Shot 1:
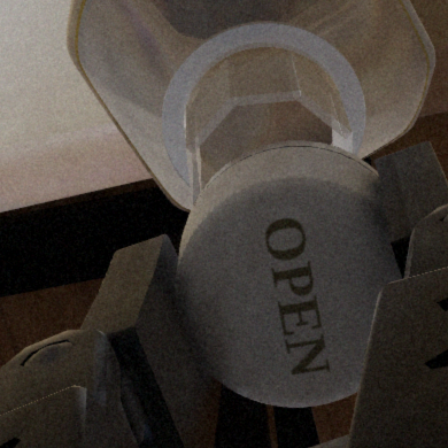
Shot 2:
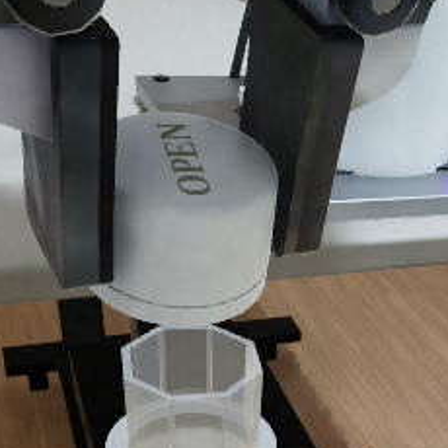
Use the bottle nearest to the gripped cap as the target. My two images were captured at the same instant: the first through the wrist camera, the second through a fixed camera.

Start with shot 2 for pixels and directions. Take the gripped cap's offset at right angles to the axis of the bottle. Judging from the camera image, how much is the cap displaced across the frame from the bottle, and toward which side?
2.6 mm toward the left
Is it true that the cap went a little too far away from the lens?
Yes
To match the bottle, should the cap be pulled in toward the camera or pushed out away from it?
Pulled in
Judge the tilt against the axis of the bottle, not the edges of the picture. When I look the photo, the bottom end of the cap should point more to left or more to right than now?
right
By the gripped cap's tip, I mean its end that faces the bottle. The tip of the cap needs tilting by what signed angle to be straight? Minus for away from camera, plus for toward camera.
+11°
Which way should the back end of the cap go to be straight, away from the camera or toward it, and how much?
Away from the camera, 11 degrees.
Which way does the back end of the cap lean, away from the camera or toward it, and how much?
Toward the camera, 11 degrees.
